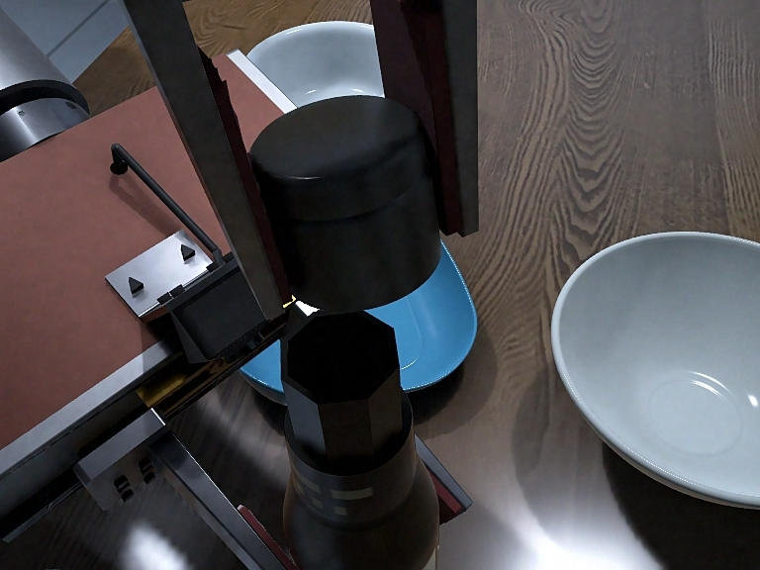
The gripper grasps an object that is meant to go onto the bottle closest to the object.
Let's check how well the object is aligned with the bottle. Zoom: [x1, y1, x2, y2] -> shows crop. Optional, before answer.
[210, 30, 640, 460]
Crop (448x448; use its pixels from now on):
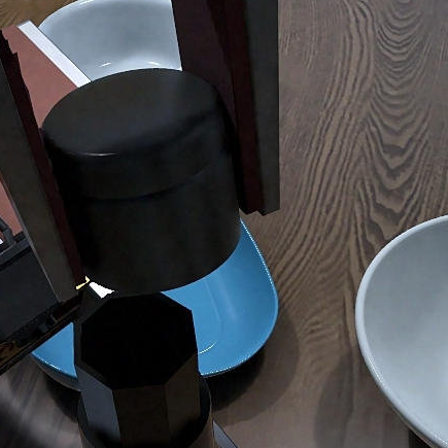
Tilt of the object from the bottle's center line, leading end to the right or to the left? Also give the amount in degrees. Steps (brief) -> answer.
Leading end at (157, 236)
20 mm back along its center line: (135, 143)
If it were straight, that would be at (150, 151)
The difference has a component of 13.2 px to the left
At about 5.99 px/mm, that's 13.2 / 5.99 = 2.2 mm
Its back end leans asin(2.2 / 20) = 6° that way, so its leading end points to the right
Answer: right, 6°
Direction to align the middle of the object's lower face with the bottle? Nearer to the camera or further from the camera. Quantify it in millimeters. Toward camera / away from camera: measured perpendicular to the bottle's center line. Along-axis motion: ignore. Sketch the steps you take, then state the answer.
Leading end at (157, 236), bottle at (134, 336)
Gap along the axis ≈ 19.5 mm
Pushed straight on, it lands at (163, 304)
Its miss has a component of 28.8 px further from the camera
Scale that way ≈ 3.88 px/mm
Offset = 28.8 / 3.88 = 7.4 mm
Answer: nearer, 7.4 mm
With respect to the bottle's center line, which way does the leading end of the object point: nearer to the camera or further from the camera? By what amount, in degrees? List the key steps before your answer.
If it were straight, the object would be seen about 45° from end-on
It's seen about 53° from end-on
Its back end leans 53 - 45 = 8° further from the camera, so its leading end points nearer to the camera
Answer: nearer, 8°
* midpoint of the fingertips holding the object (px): (148, 217)
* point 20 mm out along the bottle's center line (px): (124, 267)
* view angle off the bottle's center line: 38°
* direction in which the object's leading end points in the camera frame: [0.17, 0.76, 0.63]
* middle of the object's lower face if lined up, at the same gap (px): (124, 270)
